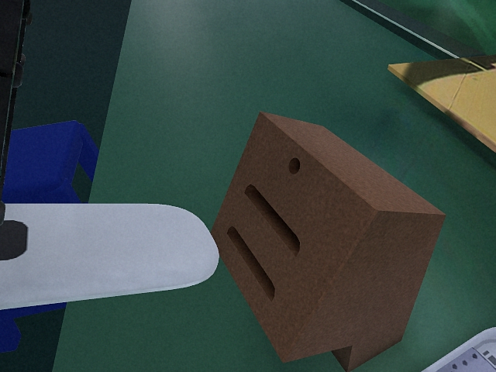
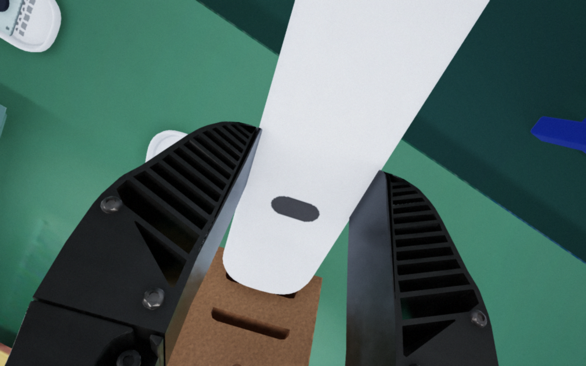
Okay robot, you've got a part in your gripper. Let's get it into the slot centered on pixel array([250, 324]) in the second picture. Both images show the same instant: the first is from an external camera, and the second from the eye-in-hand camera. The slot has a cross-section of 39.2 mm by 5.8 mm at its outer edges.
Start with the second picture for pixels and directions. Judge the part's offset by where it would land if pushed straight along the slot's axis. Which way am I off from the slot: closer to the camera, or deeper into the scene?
Deeper into the scene.
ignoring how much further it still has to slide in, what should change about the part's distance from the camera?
make it closer
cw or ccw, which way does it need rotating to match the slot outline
cw
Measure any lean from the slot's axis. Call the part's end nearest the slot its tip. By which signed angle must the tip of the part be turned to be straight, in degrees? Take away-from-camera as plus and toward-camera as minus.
+6°
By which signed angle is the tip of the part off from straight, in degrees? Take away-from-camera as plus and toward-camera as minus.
-6°
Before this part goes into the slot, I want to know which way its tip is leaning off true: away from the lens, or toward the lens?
Toward the lens
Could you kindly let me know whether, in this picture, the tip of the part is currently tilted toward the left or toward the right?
The tip is tilted toward the left.
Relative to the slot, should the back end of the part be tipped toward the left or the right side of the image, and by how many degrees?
Toward the left side, 2 degrees
